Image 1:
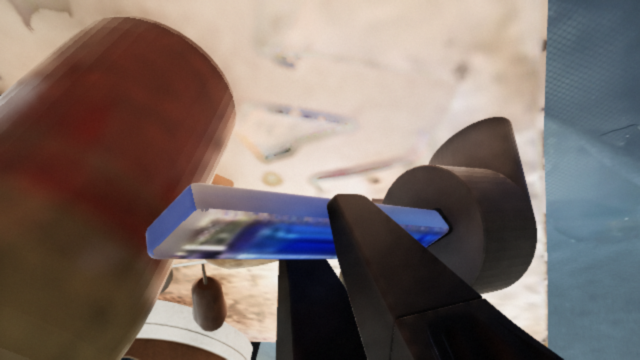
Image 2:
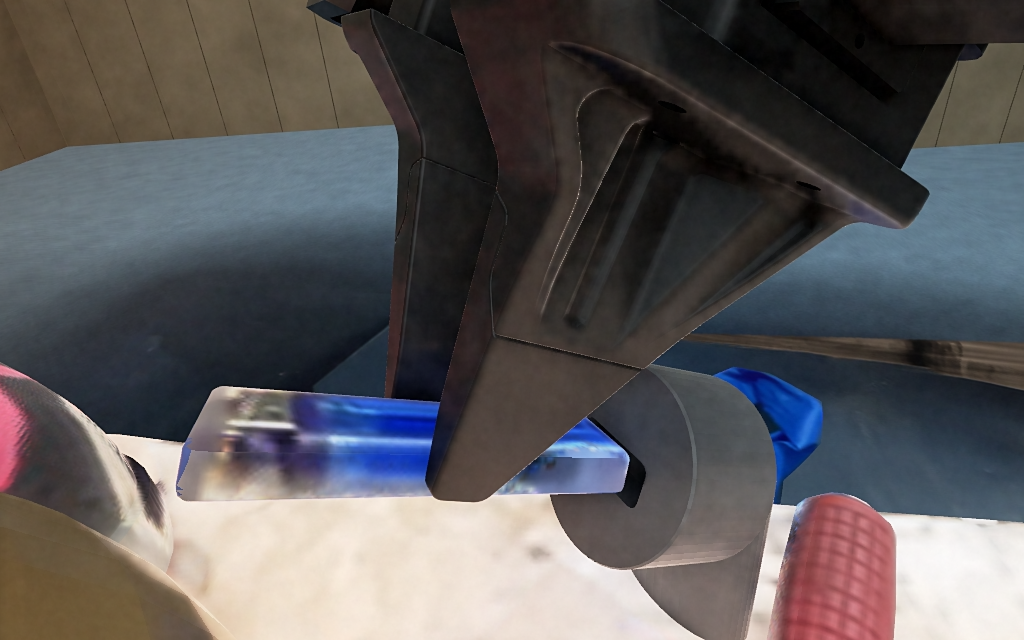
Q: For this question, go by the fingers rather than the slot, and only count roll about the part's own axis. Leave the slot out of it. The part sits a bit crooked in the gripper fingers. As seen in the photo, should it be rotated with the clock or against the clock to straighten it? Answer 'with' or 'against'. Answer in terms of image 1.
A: with
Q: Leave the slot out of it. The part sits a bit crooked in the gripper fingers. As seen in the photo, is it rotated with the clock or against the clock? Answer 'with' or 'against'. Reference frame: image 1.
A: against
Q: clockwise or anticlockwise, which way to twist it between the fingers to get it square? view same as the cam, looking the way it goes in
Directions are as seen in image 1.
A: clockwise
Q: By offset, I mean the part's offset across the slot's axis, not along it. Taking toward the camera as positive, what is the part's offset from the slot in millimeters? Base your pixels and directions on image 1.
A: 1.8 mm
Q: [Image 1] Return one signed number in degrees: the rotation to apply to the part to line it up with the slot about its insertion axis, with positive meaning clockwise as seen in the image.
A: 4
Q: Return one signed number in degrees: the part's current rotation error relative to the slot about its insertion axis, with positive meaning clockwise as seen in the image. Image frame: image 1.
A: -4
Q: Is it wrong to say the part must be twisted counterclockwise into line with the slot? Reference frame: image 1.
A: Yes
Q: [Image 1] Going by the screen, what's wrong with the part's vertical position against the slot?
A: It's low
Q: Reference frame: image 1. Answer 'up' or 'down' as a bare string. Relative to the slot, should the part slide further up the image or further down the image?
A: up
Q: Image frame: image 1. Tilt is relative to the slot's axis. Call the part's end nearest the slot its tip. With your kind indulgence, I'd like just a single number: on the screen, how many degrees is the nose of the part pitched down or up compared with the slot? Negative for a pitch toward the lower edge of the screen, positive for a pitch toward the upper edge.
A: -5°
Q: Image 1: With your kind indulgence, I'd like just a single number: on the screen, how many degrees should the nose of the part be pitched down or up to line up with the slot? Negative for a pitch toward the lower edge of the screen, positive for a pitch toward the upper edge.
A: +5°
